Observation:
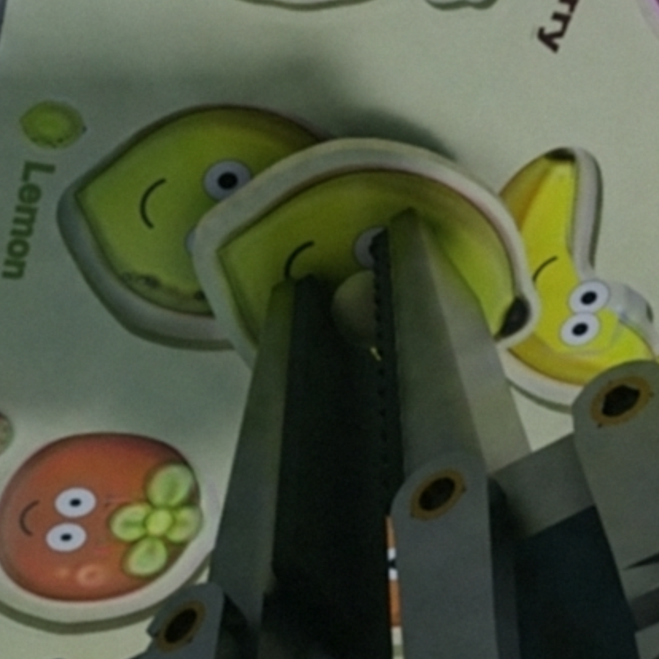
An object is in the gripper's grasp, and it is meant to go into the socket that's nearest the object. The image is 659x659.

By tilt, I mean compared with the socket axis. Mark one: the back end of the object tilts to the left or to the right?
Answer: left
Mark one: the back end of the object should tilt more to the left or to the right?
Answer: right
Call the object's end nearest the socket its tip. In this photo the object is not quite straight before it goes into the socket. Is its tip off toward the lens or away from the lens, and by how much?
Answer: Away from the lens, 4°
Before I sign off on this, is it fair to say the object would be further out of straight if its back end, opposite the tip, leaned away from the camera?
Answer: No
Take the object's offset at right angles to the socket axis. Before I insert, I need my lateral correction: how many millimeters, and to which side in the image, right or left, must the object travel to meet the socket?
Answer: 20 mm, left
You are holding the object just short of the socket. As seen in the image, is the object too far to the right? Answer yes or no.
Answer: Yes
